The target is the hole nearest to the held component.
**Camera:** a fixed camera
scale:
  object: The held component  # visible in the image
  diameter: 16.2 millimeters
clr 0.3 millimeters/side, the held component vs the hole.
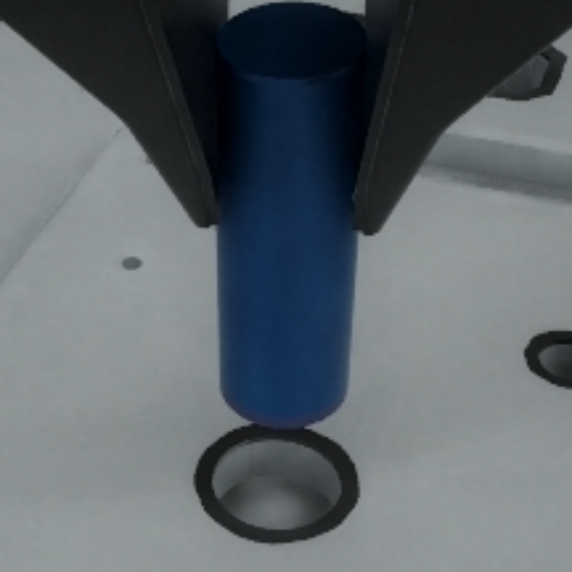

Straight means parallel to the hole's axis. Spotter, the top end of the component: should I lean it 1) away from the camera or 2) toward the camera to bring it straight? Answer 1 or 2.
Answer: 1
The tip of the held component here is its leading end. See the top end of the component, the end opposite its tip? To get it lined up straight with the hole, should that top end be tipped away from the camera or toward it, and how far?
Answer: Away from the camera, 3 degrees.
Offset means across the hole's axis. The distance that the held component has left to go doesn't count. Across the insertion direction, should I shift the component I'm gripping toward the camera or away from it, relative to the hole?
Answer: I should shift it toward the camera.
